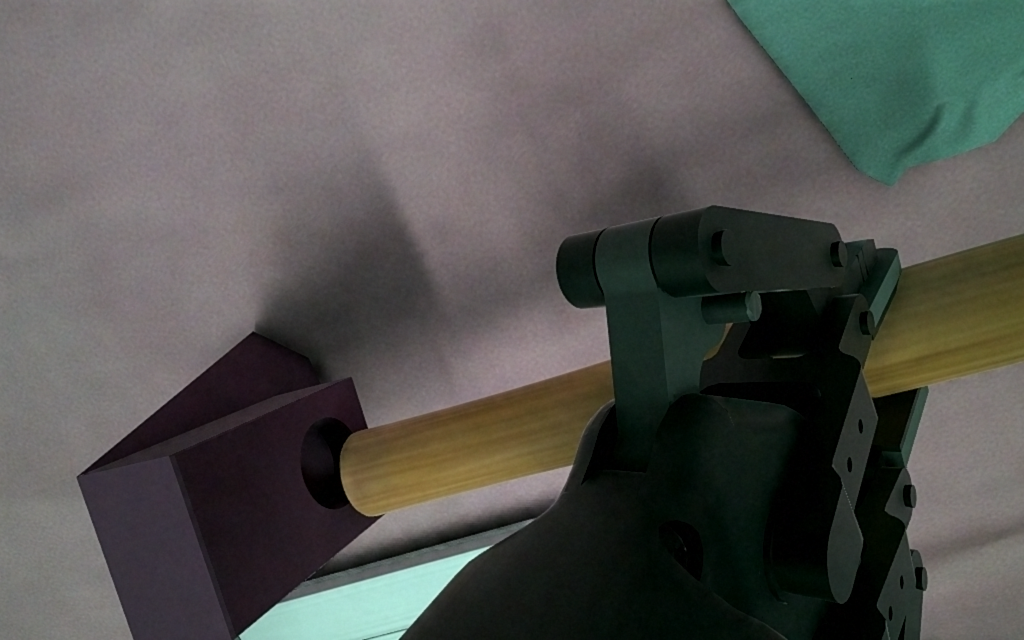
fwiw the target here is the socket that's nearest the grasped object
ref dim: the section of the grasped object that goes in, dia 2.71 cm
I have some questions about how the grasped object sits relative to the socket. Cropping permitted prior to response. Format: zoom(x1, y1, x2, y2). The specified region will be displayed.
zoom(310, 270, 680, 640)
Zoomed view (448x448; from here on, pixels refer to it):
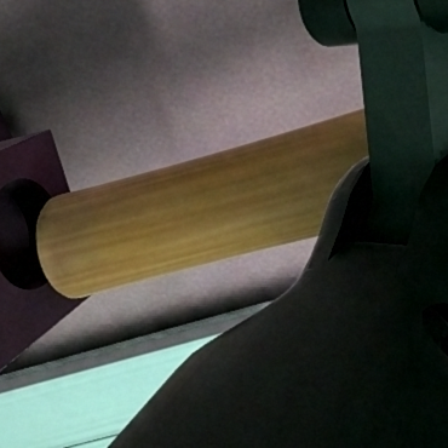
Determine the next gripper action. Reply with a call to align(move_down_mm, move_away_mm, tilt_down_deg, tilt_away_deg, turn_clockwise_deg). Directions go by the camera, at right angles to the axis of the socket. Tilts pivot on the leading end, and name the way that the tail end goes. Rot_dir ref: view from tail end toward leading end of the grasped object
align(-5.4, -8.0, 4, -6, 0)
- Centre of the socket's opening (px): (27, 233)
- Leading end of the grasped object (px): (63, 247)
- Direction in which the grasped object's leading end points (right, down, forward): [-0.91, 0.29, 0.28]
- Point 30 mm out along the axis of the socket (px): (124, 213)
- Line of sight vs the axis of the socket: 50°
